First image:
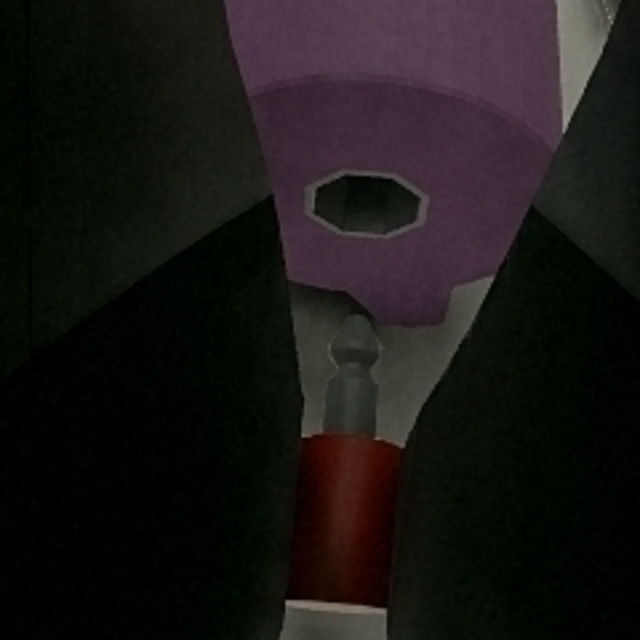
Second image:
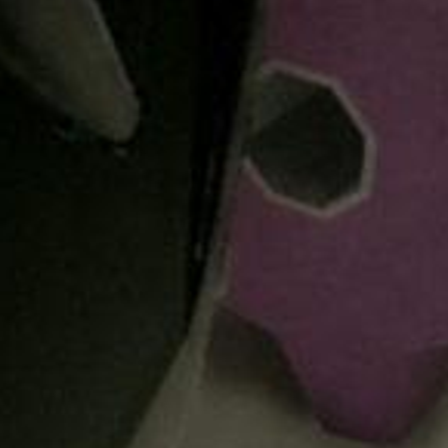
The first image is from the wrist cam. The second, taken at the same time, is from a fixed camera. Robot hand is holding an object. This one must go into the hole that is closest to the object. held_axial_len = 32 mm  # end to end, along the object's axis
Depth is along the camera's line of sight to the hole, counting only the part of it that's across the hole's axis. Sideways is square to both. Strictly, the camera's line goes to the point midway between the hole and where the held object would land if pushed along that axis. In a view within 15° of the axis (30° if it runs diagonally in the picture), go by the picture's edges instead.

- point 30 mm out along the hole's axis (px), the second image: [73, 308]
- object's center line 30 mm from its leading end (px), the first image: [336, 592]
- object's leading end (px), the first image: [357, 316]
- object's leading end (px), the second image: [219, 244]
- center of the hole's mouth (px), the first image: [366, 205]
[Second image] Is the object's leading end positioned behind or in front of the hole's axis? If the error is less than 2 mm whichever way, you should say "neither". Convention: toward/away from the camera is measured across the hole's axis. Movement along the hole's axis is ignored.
behind
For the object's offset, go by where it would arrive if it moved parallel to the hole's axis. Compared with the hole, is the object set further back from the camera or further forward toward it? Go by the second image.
Further back
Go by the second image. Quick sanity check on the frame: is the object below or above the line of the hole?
Below
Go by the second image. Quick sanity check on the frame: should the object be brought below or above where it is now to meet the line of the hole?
Above
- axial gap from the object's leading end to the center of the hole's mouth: 12.5 mm
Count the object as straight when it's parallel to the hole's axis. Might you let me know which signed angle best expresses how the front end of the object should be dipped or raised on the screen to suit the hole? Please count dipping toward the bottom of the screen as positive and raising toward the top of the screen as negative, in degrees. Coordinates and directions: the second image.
+3°
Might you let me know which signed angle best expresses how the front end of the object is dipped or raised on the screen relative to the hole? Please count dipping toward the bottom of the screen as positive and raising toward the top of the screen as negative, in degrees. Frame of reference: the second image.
-3°
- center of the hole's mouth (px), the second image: [300, 141]
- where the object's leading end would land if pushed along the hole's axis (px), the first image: [364, 224]
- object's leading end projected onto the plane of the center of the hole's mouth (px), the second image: [299, 182]
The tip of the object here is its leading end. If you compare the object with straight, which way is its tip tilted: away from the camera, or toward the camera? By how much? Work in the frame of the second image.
Toward the camera, 4 degrees
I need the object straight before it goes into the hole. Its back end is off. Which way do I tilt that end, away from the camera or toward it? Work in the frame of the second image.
Toward the camera.
